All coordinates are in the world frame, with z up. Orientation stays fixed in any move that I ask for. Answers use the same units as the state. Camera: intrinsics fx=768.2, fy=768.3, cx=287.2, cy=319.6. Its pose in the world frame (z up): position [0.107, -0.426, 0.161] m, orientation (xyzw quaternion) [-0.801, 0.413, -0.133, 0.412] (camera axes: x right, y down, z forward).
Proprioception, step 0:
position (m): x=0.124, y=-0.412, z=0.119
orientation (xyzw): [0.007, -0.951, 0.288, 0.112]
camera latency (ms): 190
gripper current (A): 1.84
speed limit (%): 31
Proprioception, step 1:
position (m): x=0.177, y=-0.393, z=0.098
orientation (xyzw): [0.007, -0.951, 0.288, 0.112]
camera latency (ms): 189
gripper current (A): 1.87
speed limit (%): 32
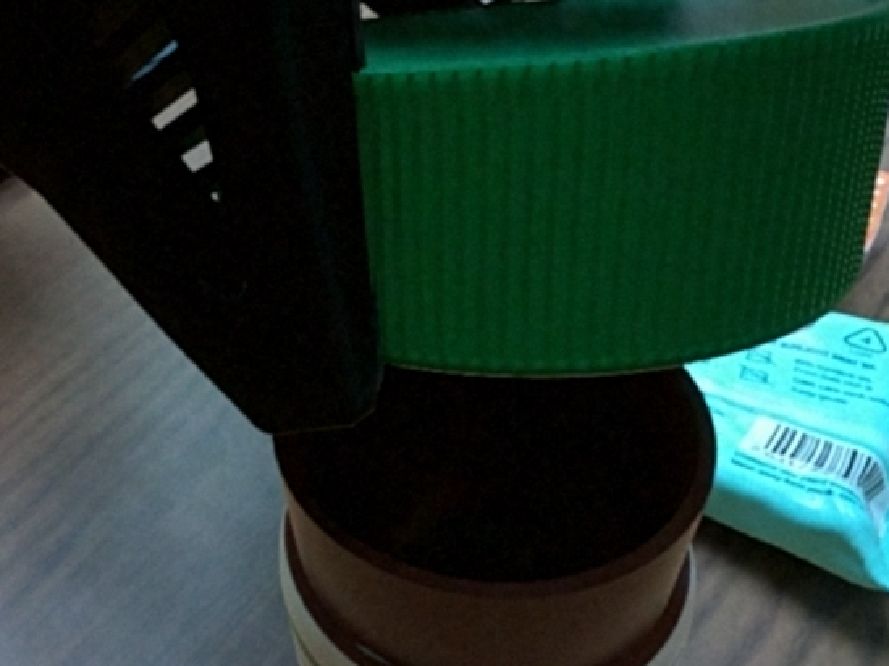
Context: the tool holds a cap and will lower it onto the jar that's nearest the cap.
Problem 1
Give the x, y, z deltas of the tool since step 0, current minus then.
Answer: x=0.053, y=0.019, z=-0.021

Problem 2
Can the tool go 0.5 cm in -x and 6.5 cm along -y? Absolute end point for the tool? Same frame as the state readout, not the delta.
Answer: x=0.172, y=-0.458, z=0.098

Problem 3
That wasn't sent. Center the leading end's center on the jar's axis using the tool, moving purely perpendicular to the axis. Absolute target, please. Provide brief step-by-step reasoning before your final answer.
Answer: Now at x=0.177, y=-0.393, z=0.098
Move by x=-0.003, y=0.001, z=0.000
x: 0.177 - 0.003 = 0.174
y: -0.393 + 0.001 = -0.392
z: 0.098 + 0.000 = 0.098
Answer: x=0.174, y=-0.392, z=0.098
